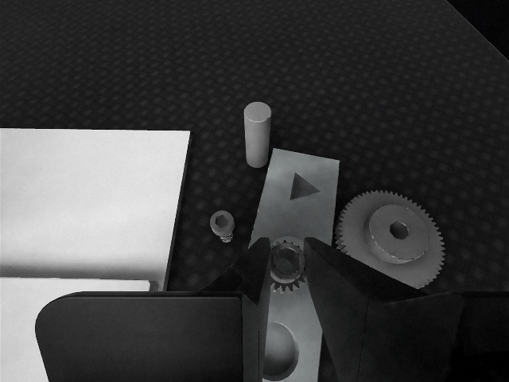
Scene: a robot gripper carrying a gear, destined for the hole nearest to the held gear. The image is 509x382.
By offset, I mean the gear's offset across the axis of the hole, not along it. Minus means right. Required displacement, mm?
-6.0 mm
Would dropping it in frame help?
No
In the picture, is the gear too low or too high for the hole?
It's too low in the picture.
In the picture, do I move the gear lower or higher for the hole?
Move it higher in the picture.
